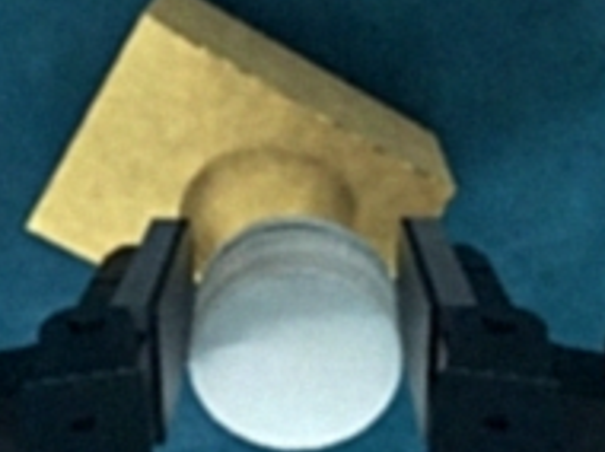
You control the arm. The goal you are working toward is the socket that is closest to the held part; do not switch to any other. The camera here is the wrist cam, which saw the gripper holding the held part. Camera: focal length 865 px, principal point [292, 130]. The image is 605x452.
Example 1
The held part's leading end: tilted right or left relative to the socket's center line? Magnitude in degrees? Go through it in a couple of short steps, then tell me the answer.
Leading end at [295, 305]
10 mm back along its center line: [295, 336]
If it were straight, that would be at [295, 336]
The difference has a component of 0.3 px right
At about 5.65 px/mm, that's 0.3 / 5.65 = 0.1 mm
Its tail end leans asin(0.1 / 10) = 1° that way, so its leading end points left
=> Left, 1 degree
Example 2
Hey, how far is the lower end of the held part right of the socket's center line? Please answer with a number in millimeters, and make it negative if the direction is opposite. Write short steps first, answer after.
Leading end at [295, 305], socket at [268, 226]
Gap along the axis ≈ 35.3 mm
Pushed straight in, it lands at [296, 219]
Its miss has a component of 28.2 px right
Scale that way ≈ 4.42 px/mm
Offset = 28.2 / 4.42 = 6.4 mm
=> 6.4
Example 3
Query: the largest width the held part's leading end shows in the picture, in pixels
202 px
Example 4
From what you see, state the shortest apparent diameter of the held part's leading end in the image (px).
173 px
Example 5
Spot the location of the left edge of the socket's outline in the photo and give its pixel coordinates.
[176, 221]
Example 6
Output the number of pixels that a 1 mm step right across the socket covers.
4.4
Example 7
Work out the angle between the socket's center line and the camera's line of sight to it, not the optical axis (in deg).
27 degrees
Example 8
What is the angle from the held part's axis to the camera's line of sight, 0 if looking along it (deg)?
32 degrees
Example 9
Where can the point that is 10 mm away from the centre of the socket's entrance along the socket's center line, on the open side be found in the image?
[266, 247]
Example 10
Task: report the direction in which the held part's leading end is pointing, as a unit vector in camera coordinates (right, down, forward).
[0.00, -0.36, 0.93]
